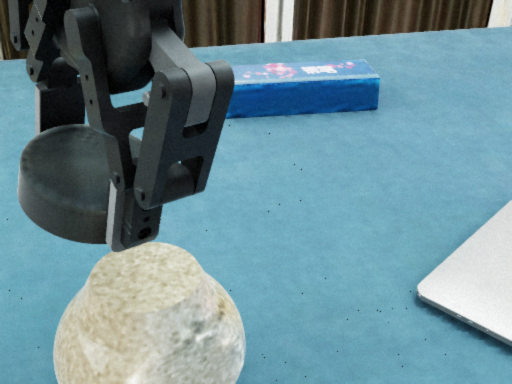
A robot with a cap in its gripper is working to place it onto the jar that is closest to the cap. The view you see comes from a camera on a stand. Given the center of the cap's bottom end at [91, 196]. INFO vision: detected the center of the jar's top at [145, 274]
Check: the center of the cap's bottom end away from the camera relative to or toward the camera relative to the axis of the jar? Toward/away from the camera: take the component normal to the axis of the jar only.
away
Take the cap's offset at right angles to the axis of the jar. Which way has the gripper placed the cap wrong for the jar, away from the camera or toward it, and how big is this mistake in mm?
Away from the camera, 12 mm.
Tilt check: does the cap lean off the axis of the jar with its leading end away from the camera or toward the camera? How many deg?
away, 8°
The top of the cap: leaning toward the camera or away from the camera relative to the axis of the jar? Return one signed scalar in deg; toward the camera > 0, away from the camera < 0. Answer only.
8
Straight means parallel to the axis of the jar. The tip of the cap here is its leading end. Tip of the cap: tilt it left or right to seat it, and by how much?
Right by 13°
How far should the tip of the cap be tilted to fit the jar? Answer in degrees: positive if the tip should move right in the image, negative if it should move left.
+13°
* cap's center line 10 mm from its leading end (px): [94, 179]
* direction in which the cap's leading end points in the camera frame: [-0.26, 0.77, 0.58]
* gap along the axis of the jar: 41 mm
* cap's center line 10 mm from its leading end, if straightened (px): [89, 177]
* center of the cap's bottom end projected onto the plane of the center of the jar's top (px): [100, 264]
